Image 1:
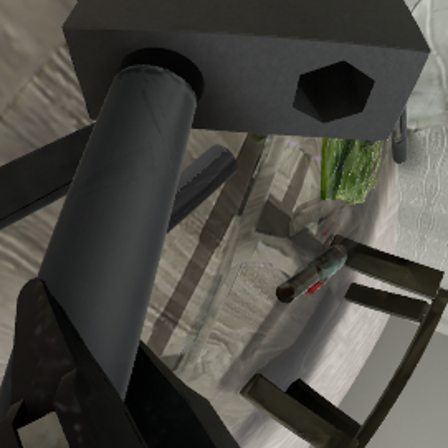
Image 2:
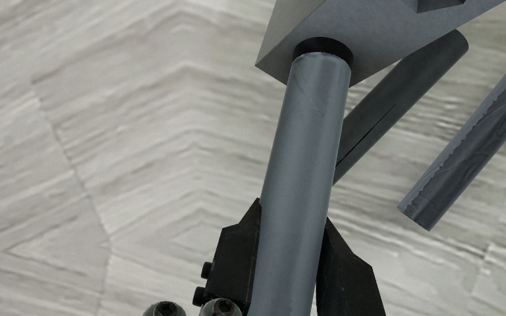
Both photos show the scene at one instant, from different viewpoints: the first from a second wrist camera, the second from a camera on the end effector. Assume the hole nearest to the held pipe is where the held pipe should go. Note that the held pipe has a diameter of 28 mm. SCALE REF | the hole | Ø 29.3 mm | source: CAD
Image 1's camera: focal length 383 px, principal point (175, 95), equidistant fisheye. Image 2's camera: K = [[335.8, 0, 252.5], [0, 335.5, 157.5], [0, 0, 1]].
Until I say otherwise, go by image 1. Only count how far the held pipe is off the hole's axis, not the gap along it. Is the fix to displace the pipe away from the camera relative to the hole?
No

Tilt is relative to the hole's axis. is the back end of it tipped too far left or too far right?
left

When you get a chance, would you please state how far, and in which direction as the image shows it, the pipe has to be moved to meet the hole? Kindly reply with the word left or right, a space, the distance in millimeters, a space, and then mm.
right 0.8 mm

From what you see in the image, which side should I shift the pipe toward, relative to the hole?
The right

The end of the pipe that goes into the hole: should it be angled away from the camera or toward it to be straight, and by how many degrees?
Away from the camera, 5°
